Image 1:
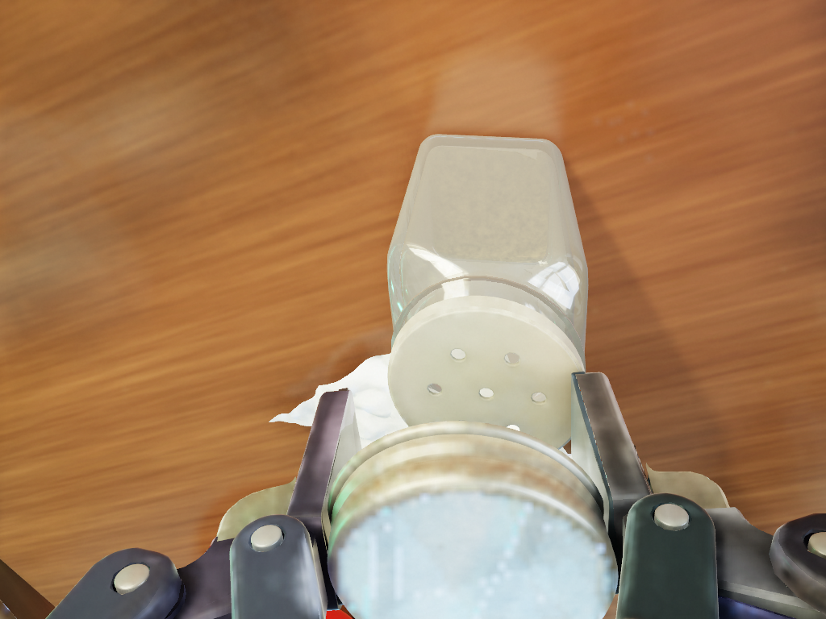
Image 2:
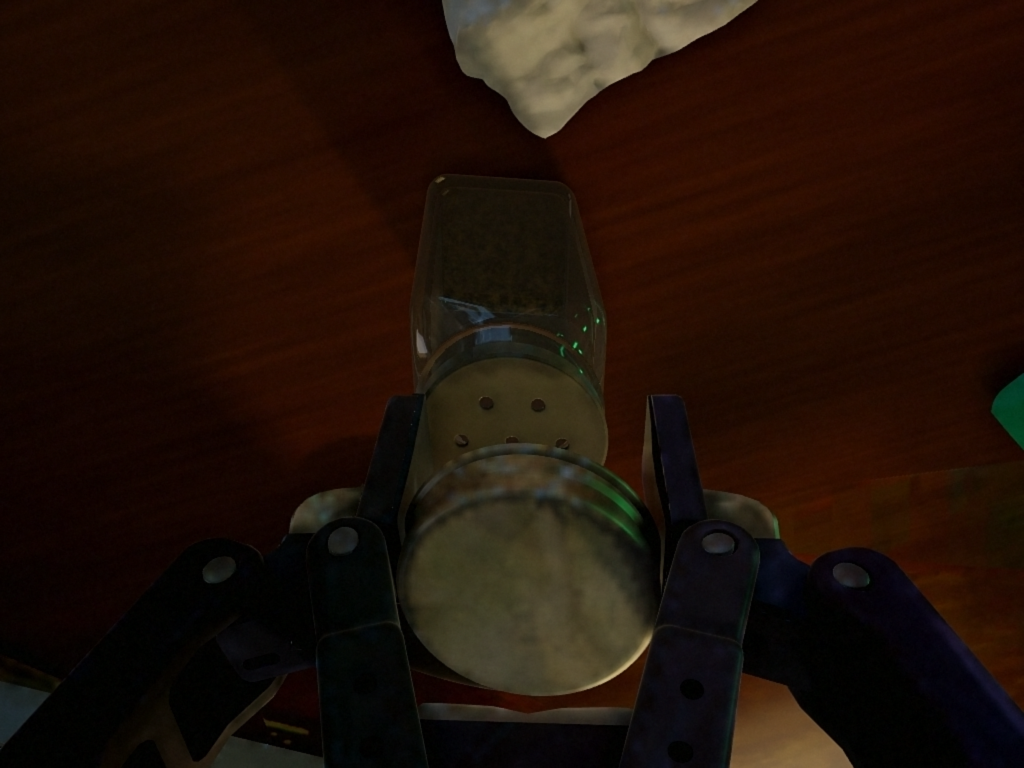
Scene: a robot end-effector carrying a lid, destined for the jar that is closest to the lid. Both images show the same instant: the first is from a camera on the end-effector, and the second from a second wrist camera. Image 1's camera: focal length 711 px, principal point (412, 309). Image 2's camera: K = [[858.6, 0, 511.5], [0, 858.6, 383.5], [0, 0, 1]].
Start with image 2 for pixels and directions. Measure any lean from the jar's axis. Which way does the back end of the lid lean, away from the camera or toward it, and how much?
Toward the camera, 2 degrees.
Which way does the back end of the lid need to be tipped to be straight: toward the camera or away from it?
The back end needs to be tipped away from the camera.
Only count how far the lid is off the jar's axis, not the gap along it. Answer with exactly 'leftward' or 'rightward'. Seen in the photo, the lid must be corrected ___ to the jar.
leftward
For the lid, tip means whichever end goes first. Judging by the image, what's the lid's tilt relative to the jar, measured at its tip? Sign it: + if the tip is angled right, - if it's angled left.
5°
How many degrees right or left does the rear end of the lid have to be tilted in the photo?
5° right.
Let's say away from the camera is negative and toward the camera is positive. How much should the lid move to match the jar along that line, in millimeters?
+0.6 mm
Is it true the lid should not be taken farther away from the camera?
Yes
